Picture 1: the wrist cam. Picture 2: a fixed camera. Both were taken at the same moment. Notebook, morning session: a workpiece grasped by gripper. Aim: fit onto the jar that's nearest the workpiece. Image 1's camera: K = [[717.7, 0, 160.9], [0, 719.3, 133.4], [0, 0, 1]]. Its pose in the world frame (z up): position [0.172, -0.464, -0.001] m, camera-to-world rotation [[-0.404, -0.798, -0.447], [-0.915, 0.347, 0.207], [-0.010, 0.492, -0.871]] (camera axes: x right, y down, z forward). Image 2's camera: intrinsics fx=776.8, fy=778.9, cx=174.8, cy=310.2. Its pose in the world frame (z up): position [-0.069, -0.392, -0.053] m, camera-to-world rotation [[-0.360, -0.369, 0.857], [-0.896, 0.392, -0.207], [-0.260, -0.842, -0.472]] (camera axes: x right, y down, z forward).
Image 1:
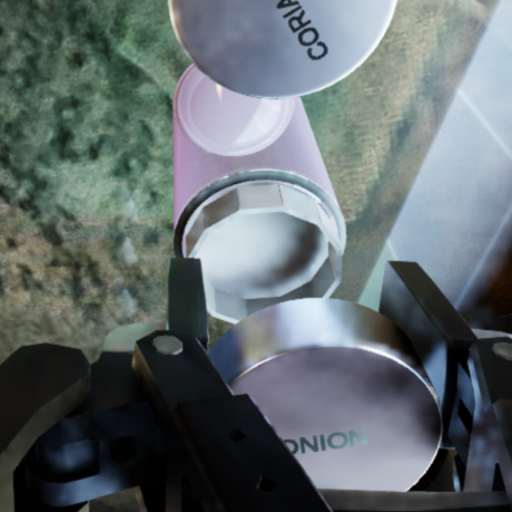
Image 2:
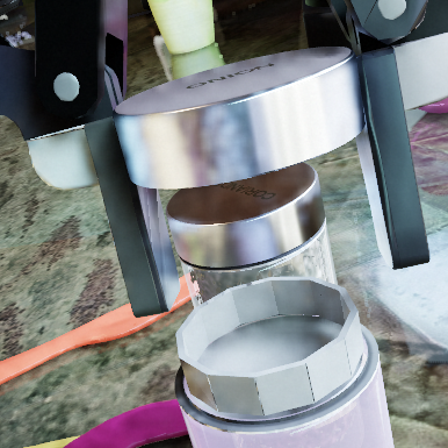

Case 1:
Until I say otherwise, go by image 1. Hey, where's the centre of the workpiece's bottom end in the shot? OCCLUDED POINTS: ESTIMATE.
(308, 389)

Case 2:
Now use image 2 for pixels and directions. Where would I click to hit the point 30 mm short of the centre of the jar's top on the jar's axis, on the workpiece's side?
(229, 186)

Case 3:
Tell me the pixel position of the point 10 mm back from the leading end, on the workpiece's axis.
(233, 92)

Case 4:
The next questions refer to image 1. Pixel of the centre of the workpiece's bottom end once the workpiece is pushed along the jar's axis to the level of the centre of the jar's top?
(282, 267)

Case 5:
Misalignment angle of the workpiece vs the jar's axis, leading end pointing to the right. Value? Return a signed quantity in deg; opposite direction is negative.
-2

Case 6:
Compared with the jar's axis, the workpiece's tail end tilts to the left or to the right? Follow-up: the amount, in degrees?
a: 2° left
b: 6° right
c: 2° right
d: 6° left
c

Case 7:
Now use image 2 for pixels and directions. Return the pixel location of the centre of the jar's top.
(263, 322)

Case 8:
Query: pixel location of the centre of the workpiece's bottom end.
(244, 147)

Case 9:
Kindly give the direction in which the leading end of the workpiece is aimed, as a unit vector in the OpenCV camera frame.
[0.24, 0.89, 0.39]

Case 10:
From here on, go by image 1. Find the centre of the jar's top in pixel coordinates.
(264, 270)

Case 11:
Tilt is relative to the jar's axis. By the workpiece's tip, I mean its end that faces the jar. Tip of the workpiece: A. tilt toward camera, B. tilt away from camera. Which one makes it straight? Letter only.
A

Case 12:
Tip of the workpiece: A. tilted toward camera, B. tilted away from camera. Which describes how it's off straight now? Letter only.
B

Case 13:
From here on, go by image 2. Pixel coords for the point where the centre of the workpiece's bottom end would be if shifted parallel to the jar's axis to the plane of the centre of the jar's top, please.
(283, 314)

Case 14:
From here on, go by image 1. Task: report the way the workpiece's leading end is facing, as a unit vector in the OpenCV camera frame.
[0.00, -0.41, 0.91]

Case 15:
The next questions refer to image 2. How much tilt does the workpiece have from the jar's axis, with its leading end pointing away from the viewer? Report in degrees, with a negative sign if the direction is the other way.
-6
